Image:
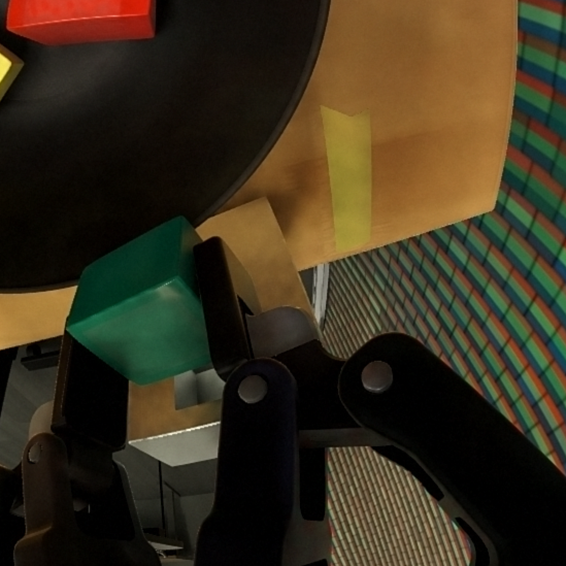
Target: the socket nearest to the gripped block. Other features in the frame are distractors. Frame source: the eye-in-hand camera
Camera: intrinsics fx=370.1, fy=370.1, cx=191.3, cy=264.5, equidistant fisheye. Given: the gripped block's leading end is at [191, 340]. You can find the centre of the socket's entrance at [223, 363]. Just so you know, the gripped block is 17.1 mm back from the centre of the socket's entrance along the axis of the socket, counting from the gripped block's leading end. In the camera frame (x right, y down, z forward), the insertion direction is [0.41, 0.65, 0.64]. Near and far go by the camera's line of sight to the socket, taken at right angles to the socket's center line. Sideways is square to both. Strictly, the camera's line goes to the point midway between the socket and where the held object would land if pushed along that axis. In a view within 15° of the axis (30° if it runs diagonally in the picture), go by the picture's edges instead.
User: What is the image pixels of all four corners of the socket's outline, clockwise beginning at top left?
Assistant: [171, 349], [267, 317], [283, 379], [175, 410]
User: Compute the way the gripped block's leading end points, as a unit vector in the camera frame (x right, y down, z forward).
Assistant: [0.50, 0.66, 0.56]
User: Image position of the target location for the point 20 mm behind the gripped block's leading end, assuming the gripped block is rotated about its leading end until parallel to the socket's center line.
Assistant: [160, 302]
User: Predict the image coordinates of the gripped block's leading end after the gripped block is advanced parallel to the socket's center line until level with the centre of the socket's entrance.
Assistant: [212, 366]
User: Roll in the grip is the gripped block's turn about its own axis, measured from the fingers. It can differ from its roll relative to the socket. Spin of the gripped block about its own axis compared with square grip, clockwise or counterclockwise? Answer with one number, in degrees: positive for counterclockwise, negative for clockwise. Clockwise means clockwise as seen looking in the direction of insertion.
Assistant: -1
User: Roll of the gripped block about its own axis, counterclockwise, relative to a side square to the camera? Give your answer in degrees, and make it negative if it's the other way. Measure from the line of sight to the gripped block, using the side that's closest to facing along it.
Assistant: -30
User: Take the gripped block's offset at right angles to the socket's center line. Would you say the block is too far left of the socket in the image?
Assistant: Yes
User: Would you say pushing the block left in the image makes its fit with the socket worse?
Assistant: Yes
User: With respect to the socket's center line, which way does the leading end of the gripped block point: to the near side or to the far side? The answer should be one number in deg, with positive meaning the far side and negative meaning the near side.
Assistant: -6
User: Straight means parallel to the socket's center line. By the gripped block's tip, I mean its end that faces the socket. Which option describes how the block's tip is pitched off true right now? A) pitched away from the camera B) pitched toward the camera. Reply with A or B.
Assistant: B
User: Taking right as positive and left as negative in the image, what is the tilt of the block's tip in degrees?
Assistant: 4°
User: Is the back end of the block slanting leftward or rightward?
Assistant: It slants leftward.
